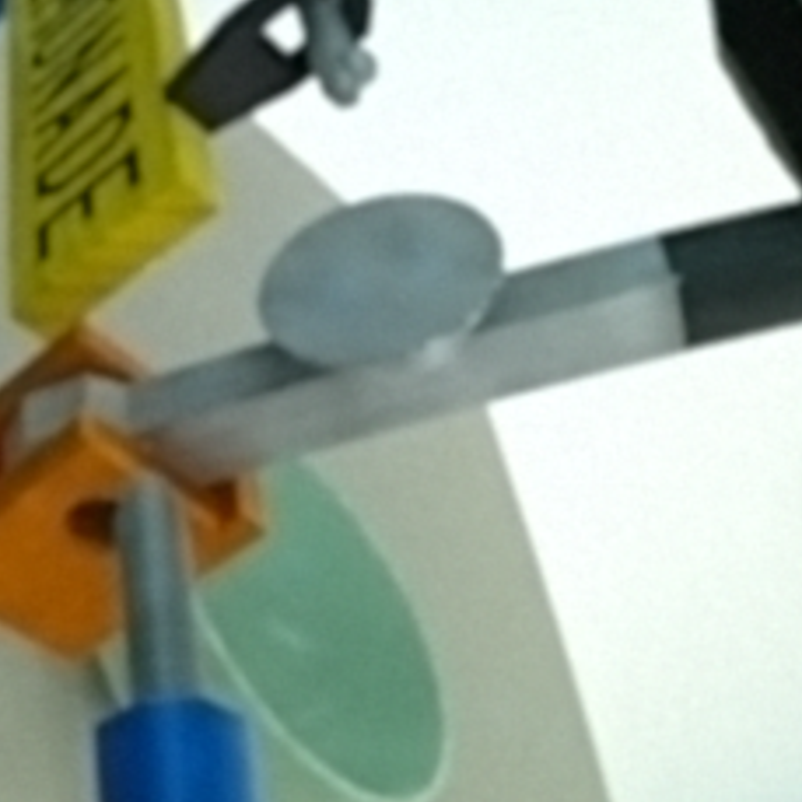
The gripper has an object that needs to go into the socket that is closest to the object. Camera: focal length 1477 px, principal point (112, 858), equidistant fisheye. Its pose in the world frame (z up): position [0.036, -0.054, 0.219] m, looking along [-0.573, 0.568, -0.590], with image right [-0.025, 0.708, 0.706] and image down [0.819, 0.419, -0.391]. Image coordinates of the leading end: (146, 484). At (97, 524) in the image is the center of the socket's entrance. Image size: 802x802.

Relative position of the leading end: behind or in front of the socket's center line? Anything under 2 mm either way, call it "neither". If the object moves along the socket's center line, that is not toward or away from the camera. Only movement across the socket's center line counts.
In front
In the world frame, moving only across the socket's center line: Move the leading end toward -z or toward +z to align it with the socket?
-z
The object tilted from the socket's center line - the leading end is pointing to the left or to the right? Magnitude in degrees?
0°
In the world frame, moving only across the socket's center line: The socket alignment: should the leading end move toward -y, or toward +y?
+y
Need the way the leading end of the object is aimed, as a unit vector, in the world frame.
[-0.98, -0.20, 0.08]
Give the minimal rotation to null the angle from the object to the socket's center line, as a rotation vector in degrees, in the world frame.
[0, -3, -4]
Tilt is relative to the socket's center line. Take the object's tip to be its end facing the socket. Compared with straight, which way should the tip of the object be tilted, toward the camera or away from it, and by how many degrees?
Away from the camera, 6°
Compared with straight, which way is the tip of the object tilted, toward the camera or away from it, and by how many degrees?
Toward the camera, 6°
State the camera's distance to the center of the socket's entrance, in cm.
14.5 cm
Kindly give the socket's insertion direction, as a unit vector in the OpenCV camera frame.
[-0.05, -0.87, 0.49]
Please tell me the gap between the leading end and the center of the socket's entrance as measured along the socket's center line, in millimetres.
9.7
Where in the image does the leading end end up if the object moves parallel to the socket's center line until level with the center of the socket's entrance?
(138, 407)
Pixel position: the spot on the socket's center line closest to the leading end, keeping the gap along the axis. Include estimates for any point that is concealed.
(102, 600)
